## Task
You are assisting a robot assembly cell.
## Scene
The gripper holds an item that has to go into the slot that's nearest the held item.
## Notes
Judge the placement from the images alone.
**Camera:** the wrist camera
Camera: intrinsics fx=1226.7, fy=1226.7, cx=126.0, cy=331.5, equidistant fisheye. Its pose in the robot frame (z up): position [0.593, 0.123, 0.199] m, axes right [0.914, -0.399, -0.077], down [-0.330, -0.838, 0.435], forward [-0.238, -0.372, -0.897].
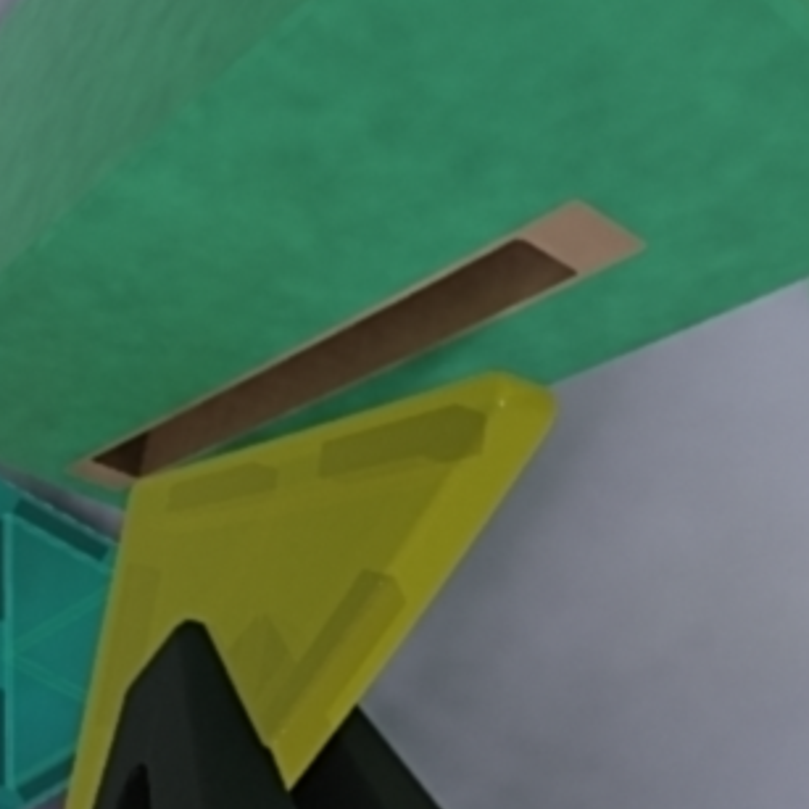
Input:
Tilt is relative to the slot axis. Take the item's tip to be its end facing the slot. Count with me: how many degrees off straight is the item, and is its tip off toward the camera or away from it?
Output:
9 degrees, toward the camera.
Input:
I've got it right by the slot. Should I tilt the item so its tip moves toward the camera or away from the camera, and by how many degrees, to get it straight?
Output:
Tip away from the camera, 9°
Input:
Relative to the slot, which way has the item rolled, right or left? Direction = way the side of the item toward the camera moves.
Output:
left
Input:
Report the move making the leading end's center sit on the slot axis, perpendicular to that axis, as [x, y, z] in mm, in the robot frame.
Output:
[-2.3, -0.8, -1.5]
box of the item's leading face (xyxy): [132, 364, 558, 491]
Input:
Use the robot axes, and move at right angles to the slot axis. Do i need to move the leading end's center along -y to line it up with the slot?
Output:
yes
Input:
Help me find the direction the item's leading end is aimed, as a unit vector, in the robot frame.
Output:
[0.41, 0.59, -0.70]
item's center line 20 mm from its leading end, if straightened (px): (262, 645)
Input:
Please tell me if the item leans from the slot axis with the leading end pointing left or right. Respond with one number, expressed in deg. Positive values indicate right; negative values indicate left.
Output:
+1
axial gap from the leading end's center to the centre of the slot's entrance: 7 mm
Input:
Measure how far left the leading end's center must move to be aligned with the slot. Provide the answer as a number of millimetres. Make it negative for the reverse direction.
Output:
+2
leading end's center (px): (294, 445)
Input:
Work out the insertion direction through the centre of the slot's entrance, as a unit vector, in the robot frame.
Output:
[0.36, 0.48, -0.80]
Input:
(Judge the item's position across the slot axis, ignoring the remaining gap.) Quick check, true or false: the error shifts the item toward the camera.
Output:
True
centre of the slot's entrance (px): (284, 387)
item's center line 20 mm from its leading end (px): (258, 650)
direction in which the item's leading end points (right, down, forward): [0.20, -0.93, 0.31]
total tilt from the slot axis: 9°
